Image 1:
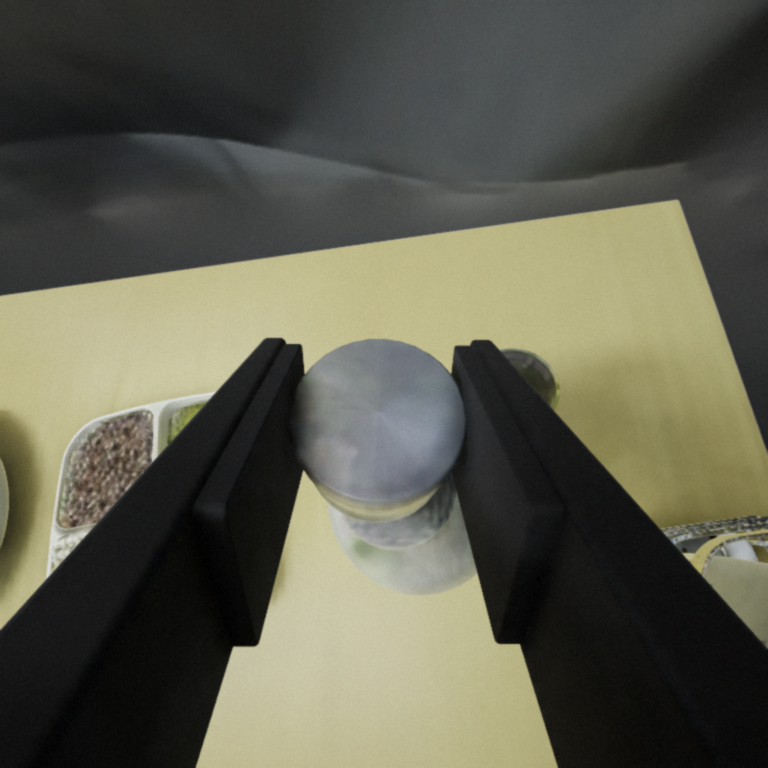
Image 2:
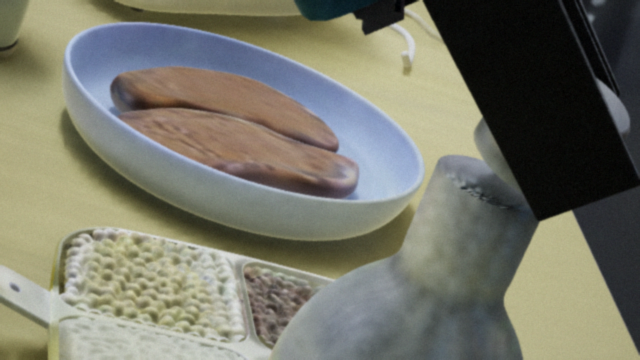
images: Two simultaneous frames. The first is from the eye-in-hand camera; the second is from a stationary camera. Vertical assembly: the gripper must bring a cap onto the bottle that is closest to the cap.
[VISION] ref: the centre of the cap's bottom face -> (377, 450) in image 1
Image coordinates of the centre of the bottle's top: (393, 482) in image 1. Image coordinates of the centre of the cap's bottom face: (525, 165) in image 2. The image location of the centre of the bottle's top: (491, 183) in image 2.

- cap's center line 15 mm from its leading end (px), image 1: (378, 427)
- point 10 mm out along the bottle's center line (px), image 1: (386, 479)
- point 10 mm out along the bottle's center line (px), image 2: (509, 145)
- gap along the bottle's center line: 5.9 mm
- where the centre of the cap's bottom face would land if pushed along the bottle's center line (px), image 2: (515, 187)
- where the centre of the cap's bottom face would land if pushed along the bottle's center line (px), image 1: (382, 454)

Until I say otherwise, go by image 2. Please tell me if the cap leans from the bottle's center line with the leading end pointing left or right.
left

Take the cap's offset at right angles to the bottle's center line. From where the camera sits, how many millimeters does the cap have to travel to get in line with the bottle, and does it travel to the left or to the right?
5.3 mm, to the left

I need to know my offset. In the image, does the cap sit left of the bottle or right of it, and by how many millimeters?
Right of it, 5.3 mm

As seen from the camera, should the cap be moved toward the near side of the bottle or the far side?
near

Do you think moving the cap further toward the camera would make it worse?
No

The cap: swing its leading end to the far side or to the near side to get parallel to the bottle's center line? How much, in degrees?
8 degrees to the near side

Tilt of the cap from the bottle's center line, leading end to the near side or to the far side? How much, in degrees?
8 degrees to the far side

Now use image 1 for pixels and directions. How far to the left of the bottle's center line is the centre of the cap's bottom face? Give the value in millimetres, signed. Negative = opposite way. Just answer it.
2.6

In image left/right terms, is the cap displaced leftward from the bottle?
Yes

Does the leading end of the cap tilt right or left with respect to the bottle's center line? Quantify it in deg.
10 degrees left
